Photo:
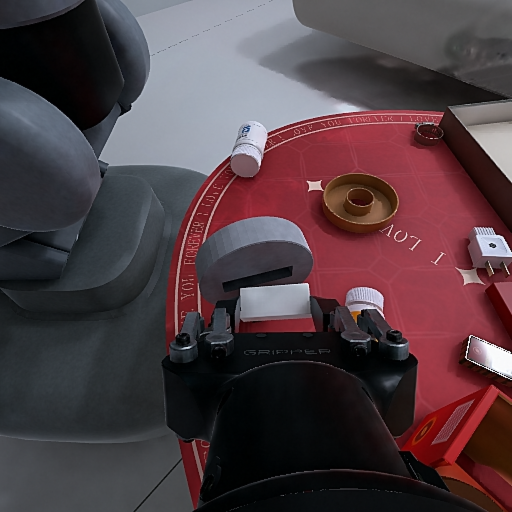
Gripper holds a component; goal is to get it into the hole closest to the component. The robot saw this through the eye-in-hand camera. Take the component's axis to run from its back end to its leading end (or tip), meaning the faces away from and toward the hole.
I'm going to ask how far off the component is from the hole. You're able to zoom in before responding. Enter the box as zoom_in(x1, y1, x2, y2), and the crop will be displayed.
zoom_in(180, 180, 350, 350)
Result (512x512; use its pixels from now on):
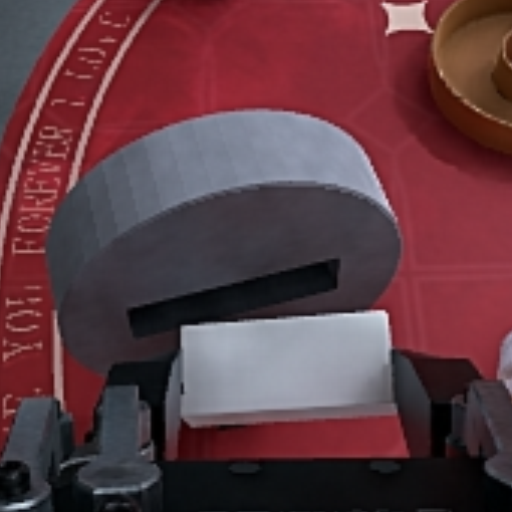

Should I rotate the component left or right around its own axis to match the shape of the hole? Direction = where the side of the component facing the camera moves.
Right

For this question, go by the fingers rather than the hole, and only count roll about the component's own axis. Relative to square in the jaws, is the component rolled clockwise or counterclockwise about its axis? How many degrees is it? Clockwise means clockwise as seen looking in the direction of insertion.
Counterclockwise, 10°

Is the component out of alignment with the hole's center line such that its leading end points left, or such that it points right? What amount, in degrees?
Right, 16°

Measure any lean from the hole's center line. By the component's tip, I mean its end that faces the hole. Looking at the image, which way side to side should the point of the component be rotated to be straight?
Left

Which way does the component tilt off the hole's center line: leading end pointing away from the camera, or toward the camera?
Toward

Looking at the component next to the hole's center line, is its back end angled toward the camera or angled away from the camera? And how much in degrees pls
Away, 8°

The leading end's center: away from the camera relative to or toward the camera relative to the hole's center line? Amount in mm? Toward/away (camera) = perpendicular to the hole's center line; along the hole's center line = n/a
Away, 2 mm
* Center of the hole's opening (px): (235,299)
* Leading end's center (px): (284,325)
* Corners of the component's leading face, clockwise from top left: (180,325), (386,309), (389,324), (190,339)
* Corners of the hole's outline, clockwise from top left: (125,309), (340,257), (337,289), (133,339)
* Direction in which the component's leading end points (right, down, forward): [-0.01, -0.91, 0.42]
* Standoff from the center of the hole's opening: 10 mm
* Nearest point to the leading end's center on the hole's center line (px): (246,333)
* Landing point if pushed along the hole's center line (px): (273,290)
